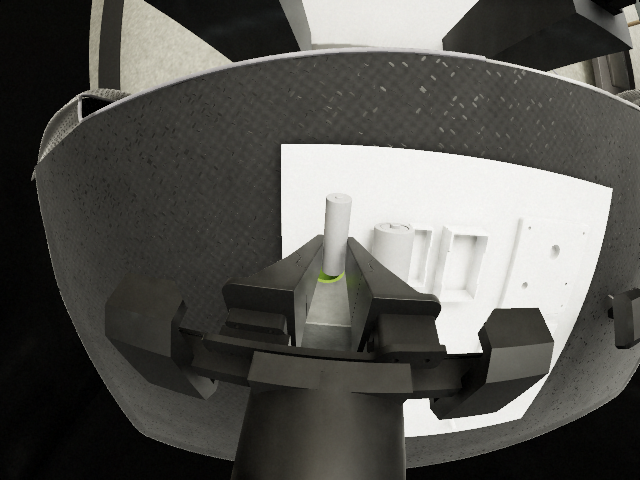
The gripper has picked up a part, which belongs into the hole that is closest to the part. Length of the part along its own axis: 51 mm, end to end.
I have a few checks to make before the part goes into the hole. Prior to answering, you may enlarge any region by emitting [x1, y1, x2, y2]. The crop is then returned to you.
[270, 140, 430, 300]
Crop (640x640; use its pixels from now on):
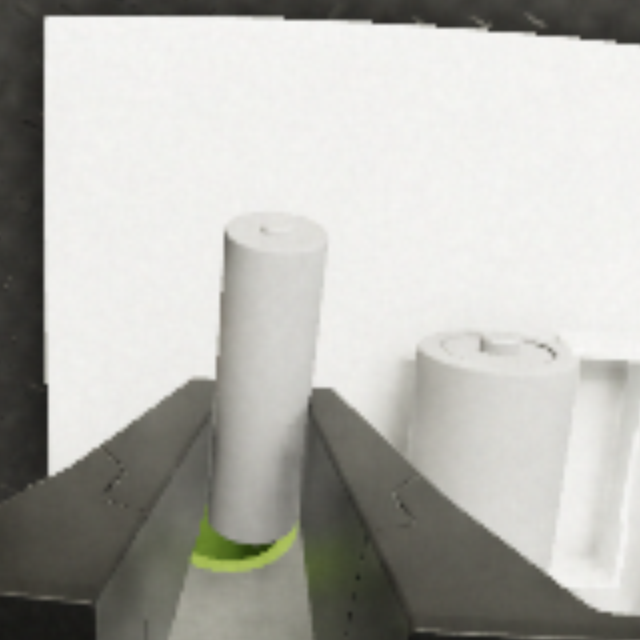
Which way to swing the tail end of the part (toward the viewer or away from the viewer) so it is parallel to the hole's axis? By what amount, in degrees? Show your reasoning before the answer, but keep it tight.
Leading end at (251,519)
50 mm back along its center line: (277,230)
If it were straight, that would be at (269,243)
The difference has a component of 15.8 px away from the viewer
At about 3.46 px/mm, that's 15.8 / 3.46 = 4.6 mm
Its tail end leans asin(4.6 / 50) = 5° that way, so its leading end points toward the viewer
=> 5° toward
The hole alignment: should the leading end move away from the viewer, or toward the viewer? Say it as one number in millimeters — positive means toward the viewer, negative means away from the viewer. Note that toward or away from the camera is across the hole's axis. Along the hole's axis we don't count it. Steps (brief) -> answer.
Leading end at (251,519), hole at (227,520)
Gap along the axis ≈ 10.0 mm
Pushed straight in, it lands at (248,562)
Its miss has a component of 41.2 px toward the viewer
Scale that way ≈ 4.07 px/mm
Offset = 41.2 / 4.07 = 10.1 mm
=> -10.1
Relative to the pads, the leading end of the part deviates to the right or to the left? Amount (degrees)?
0°
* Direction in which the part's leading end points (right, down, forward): [-0.05, 0.85, 0.52]
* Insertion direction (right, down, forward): [-0.02, 0.80, 0.60]
